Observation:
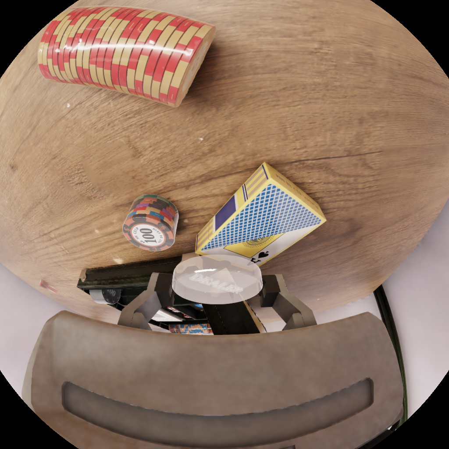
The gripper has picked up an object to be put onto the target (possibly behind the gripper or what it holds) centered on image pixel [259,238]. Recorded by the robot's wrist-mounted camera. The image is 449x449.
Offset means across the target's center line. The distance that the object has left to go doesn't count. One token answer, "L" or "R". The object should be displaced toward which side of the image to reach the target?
R
